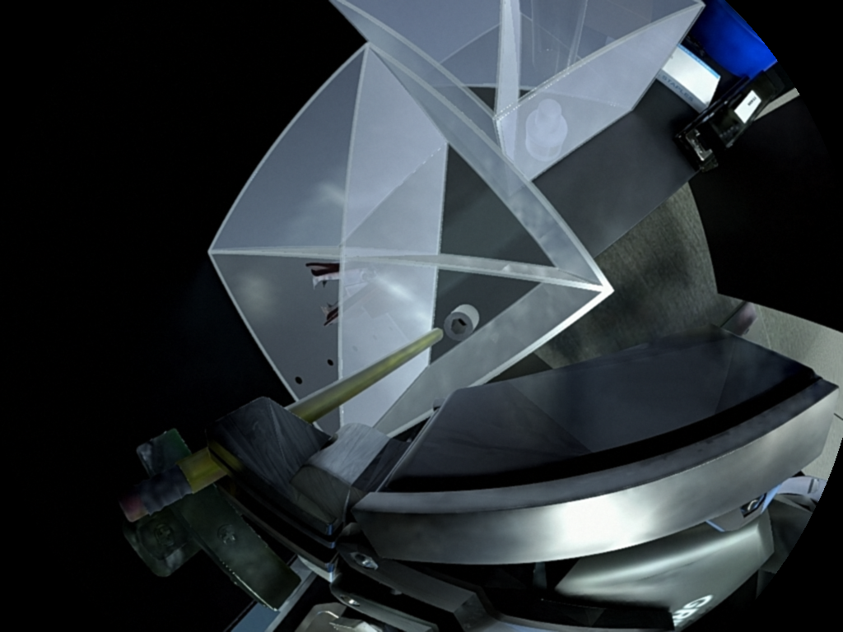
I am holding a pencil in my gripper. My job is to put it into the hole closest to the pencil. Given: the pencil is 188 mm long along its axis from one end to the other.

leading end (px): (443, 330)
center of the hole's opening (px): (458, 326)
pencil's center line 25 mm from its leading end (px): (429, 338)
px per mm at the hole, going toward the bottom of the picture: 1.3
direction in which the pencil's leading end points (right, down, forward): [0.40, -0.16, 0.90]
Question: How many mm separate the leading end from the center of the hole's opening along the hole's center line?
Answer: Can't tell exactly at this size: roughly 16 to 40 mm. A closer look would settle it.
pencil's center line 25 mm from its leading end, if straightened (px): (433, 340)
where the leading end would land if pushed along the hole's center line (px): (454, 319)
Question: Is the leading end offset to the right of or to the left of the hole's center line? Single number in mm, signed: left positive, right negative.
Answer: 3.1
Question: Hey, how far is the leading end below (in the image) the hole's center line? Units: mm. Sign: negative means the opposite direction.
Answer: -5.0
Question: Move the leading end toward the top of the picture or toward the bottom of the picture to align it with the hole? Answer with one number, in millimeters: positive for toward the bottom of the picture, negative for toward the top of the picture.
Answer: 5.0
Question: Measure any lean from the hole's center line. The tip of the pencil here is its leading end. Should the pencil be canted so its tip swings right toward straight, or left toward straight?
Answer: Left
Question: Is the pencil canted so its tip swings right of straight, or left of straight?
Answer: Right
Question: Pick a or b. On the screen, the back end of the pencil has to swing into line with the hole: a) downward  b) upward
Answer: a
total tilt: 6 degrees
